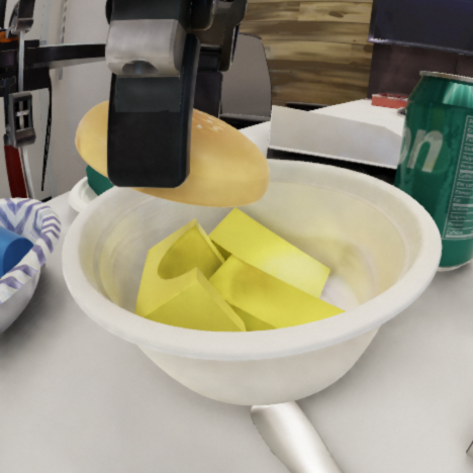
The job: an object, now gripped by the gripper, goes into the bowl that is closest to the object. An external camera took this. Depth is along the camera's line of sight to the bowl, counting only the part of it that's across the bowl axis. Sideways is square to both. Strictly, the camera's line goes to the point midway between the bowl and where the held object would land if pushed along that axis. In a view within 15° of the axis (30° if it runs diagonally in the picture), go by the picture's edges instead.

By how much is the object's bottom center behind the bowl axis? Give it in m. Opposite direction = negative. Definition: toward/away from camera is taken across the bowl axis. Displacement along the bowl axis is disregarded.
-0.0024
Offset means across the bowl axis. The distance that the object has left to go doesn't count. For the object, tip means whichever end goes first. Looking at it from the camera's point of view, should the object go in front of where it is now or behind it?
behind
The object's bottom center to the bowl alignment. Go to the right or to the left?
right
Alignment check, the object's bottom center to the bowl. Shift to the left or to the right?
right
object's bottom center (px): [171, 161]
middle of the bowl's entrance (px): [248, 208]
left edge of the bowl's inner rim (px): [85, 221]
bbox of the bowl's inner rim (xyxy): [79, 162, 421, 331]
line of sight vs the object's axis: 73°
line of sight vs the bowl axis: 67°
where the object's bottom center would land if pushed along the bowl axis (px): [176, 217]
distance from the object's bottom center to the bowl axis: 0.0298 m
